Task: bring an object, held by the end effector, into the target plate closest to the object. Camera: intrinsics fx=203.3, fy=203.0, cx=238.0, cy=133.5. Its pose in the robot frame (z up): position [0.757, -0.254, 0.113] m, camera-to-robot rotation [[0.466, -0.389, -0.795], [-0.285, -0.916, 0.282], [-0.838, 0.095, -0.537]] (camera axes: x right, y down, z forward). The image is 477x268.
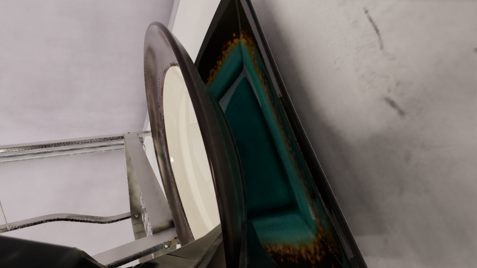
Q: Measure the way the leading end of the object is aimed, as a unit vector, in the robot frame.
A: [0.12, 0.05, -0.99]

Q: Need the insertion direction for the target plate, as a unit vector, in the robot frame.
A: [0.00, 0.00, -1.00]

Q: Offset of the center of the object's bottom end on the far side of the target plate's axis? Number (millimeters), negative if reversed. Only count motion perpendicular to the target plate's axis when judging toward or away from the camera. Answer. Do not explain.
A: 2.2

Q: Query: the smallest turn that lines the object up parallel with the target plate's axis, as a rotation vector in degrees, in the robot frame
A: [-3, 7, 0]

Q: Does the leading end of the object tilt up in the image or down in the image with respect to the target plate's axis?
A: up

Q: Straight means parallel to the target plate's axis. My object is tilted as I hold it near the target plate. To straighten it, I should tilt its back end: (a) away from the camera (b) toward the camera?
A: b

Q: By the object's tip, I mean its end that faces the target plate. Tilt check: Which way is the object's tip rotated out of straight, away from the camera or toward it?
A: The tip is rotated 6° toward the camera.

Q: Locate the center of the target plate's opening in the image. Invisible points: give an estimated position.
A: (221,161)

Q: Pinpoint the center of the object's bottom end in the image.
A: (205,163)

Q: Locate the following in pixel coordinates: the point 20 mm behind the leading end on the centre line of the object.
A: (184,169)

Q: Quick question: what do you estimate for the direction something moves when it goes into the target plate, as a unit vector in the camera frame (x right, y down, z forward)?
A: [0.84, -0.10, 0.54]

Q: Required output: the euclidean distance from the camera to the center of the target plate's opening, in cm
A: 19.5 cm

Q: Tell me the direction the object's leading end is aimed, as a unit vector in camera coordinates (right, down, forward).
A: [0.87, -0.18, 0.45]

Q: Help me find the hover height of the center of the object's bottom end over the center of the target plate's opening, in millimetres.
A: 14.5

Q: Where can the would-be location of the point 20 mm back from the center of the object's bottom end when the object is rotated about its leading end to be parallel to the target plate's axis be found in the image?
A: (184,167)

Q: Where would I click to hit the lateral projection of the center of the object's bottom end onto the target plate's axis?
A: (207,164)

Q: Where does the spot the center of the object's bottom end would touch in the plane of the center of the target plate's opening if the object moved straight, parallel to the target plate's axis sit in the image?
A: (219,160)
